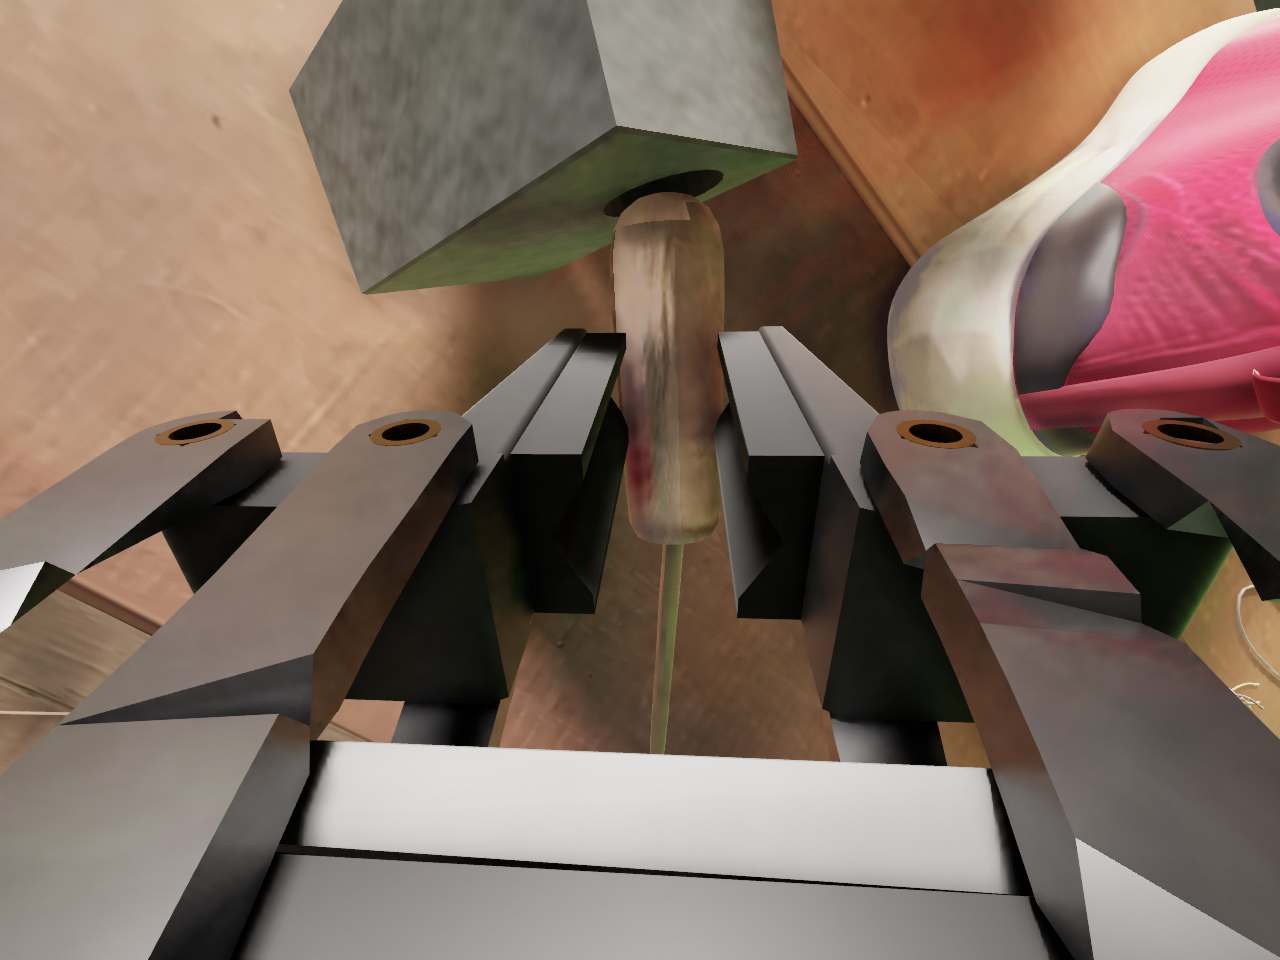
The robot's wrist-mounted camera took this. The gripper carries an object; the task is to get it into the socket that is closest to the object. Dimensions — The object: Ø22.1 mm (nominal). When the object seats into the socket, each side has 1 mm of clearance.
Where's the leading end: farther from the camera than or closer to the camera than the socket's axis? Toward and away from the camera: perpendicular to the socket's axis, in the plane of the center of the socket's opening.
Closer
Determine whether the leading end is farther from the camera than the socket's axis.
No
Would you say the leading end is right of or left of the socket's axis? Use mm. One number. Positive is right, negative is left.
0
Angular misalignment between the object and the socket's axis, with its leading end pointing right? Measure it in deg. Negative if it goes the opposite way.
12
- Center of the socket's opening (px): (662, 195)
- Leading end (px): (664, 196)
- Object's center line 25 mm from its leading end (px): (668, 332)
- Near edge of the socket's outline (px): (658, 178)
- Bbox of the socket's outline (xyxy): [603, 169, 723, 216]
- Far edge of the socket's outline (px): (665, 208)
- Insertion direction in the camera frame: [-0.25, -0.94, -0.23]
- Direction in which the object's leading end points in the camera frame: [-0.04, -0.97, -0.25]
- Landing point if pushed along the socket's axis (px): (663, 190)
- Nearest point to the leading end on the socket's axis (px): (663, 200)
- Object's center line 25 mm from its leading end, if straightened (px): (694, 328)
